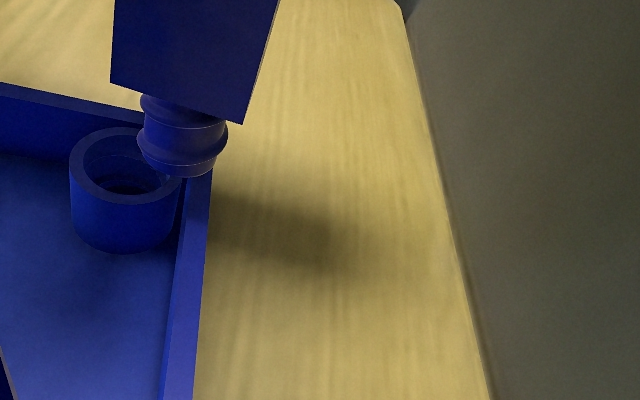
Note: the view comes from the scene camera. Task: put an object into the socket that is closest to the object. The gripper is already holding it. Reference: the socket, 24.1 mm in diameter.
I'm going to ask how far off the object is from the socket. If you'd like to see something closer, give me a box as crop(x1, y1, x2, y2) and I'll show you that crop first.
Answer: crop(0, 0, 390, 390)
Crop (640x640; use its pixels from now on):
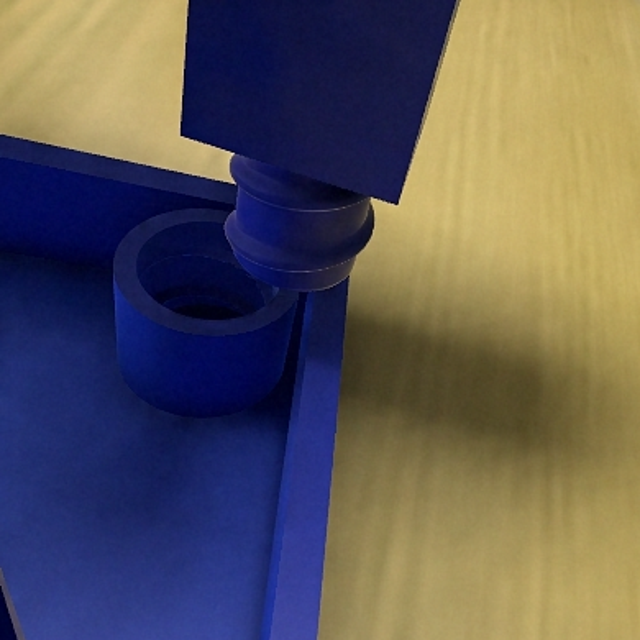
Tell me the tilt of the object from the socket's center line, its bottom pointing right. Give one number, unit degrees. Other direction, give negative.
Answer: 0
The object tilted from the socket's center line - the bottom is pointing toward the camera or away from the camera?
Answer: toward
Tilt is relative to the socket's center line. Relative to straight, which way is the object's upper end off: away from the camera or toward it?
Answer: Its upper end is off away from the camera.
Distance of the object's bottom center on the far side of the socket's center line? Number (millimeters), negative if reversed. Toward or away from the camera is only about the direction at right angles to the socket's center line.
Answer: -6.2
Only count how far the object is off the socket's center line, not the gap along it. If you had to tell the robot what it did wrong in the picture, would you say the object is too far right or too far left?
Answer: I'd say it's too far right.
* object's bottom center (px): x=293, y=253
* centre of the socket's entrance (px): x=211, y=268
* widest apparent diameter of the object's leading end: 124 px
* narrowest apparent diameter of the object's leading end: 74 px
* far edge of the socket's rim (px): x=220, y=222
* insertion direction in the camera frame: [-0.35, 0.63, 0.69]
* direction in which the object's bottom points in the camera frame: [-0.34, 0.71, 0.61]
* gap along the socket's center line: 13.1 mm
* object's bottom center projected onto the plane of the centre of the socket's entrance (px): x=284, y=303
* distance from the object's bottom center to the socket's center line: 14.5 mm
